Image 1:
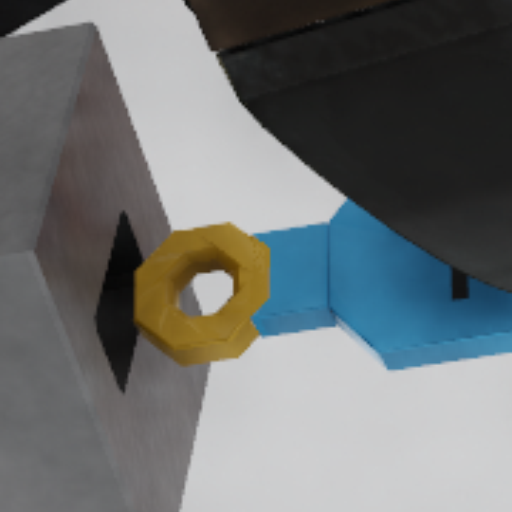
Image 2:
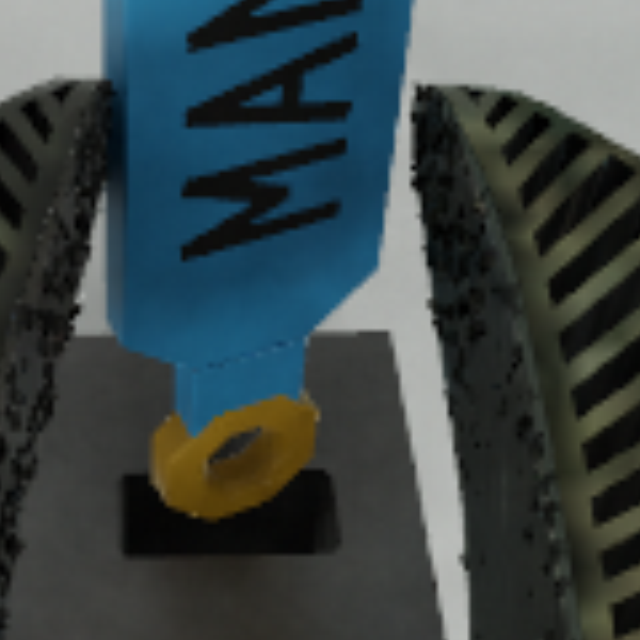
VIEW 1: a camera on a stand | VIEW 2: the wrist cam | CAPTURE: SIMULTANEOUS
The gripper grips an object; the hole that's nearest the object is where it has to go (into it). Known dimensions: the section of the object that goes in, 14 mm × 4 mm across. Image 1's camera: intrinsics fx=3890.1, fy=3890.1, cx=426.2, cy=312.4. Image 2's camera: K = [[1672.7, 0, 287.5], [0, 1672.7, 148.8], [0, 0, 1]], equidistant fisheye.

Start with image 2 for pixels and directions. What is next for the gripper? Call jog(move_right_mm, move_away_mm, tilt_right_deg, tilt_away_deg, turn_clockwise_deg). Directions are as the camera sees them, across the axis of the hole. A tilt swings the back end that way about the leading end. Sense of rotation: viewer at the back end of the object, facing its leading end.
jog(-0.3, -0.6, 0, -1, 22)
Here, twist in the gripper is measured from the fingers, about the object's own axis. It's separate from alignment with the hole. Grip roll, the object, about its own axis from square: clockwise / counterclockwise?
counterclockwise
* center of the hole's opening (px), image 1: (123, 300)
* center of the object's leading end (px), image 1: (138, 304)
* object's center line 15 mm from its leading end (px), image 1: (284, 281)
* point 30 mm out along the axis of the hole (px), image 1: (414, 252)
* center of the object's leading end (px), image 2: (231, 497)
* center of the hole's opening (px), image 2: (227, 512)
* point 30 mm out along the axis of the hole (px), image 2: (244, 267)
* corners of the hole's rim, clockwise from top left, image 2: (115, 472), (331, 469), (342, 553), (117, 557)
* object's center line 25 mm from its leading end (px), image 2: (244, 293)
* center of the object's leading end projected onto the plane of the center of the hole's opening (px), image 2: (230, 508)
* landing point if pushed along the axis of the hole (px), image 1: (124, 306)
